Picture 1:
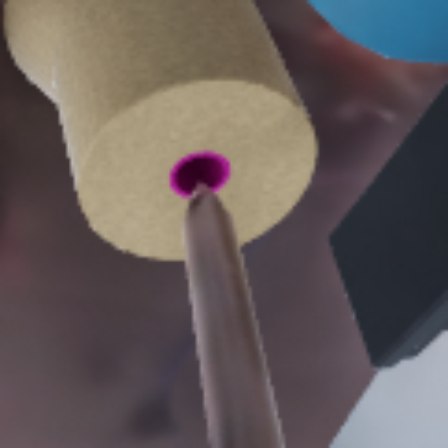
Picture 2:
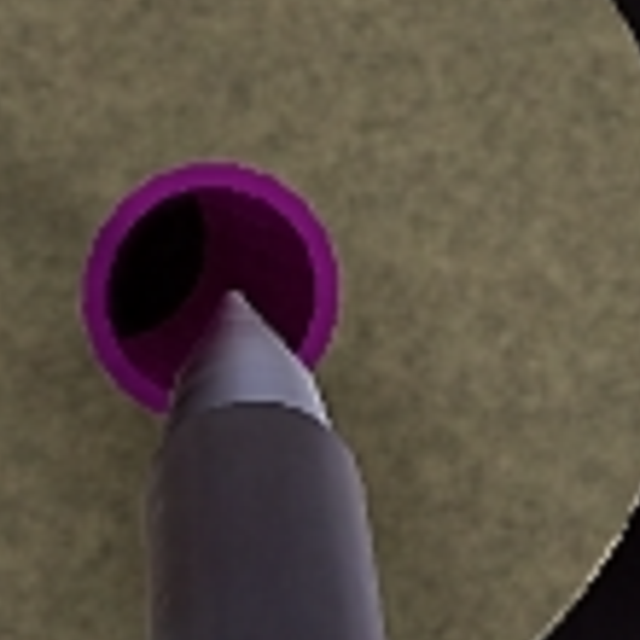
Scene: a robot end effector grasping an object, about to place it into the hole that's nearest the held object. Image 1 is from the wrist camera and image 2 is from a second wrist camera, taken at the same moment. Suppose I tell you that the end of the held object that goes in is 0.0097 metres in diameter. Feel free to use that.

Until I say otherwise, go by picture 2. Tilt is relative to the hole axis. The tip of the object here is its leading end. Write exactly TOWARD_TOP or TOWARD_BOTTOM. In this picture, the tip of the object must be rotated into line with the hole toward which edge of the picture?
TOWARD_BOTTOM
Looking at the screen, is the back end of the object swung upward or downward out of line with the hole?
downward
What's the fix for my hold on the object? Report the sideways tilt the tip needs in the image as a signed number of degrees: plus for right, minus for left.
-10°
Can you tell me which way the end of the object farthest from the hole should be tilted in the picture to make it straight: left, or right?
Right
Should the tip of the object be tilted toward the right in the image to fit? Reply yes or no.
no
